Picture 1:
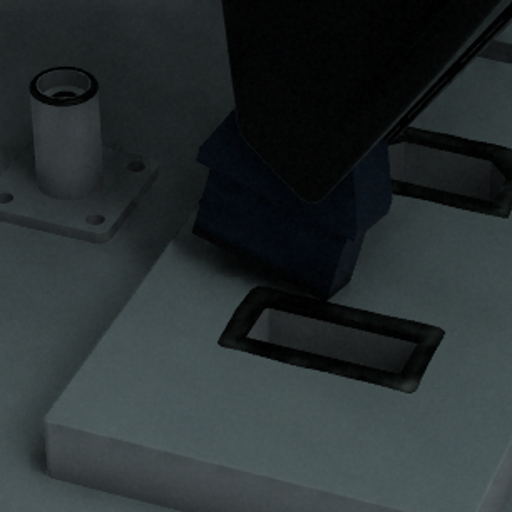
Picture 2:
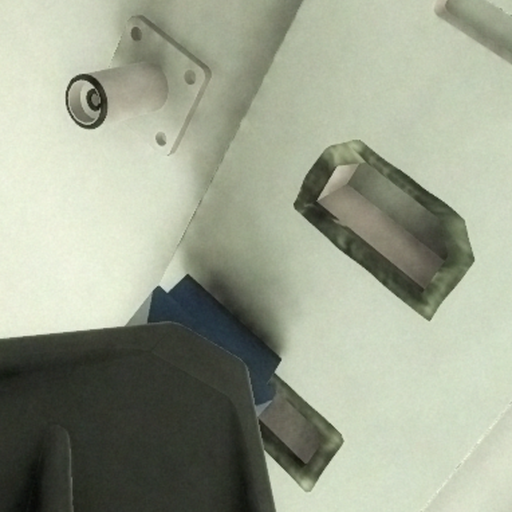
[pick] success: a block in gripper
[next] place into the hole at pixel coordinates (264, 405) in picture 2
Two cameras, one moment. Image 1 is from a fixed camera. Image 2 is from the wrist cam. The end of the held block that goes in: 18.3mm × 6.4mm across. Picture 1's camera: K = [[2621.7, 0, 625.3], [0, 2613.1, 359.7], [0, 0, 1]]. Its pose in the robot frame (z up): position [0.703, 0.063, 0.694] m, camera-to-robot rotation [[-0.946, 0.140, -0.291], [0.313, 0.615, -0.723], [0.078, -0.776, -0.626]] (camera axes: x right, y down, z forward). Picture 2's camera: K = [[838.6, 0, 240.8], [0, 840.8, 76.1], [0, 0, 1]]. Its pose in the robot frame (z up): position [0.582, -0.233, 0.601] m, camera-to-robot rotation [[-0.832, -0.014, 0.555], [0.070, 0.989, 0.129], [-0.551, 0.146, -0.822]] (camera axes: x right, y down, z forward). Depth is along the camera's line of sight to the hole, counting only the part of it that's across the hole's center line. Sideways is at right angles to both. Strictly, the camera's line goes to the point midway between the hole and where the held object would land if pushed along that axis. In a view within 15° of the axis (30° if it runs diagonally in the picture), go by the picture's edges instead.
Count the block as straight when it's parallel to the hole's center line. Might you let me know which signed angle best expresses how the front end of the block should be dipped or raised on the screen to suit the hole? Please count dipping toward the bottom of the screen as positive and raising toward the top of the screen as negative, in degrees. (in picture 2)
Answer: +9°
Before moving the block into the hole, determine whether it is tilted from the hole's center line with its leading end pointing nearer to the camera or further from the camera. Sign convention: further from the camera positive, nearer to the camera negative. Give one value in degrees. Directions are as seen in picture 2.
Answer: 12
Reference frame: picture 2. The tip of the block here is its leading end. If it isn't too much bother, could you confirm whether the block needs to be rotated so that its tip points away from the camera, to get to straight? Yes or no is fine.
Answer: No
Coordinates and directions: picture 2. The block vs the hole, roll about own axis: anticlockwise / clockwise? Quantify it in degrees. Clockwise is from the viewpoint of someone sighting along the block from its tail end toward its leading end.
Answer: 7° clockwise
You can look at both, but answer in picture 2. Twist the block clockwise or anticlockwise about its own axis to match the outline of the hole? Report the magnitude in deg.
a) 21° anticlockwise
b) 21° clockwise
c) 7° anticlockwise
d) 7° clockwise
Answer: c
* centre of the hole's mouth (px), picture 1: (331,336)
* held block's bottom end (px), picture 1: (271,257)
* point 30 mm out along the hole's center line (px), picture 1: (333,120)
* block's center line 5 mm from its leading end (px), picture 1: (281,222)
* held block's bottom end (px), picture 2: (221,330)
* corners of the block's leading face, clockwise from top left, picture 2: (187,273), (282,359), (256,388), (163,303)
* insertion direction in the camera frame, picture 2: [0.55, -0.15, 0.82]
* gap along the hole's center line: 0.0032 m
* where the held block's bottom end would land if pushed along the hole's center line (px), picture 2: (234,322)
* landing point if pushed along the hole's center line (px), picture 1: (271,279)
